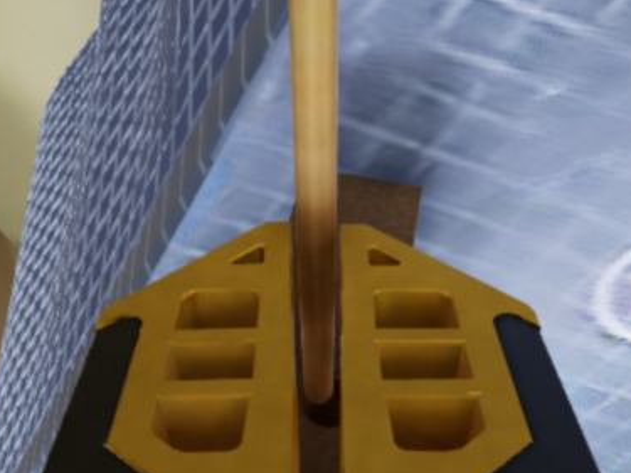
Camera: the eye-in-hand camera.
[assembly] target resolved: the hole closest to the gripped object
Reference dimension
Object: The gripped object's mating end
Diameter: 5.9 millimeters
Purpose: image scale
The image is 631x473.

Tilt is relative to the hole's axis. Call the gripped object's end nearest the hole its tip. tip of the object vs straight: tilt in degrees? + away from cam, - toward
-9°
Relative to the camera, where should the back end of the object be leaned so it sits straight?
Toward the camera
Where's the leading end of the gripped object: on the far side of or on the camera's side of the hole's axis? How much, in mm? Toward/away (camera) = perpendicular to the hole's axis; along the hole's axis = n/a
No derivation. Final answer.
Camera's side, 1 mm
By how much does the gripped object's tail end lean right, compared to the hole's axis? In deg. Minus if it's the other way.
-5
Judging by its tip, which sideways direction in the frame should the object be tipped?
Left
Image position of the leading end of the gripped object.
[318, 398]
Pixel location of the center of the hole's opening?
[329, 402]
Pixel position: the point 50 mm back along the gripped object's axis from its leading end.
[315, 171]
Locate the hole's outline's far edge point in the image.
[331, 378]
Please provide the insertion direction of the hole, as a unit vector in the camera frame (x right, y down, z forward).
[-0.05, 0.68, 0.73]
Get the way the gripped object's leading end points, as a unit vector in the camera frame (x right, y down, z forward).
[0.02, 0.79, 0.61]
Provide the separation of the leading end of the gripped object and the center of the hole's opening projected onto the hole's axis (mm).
2 mm
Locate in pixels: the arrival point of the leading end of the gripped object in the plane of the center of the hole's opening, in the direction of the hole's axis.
[318, 403]
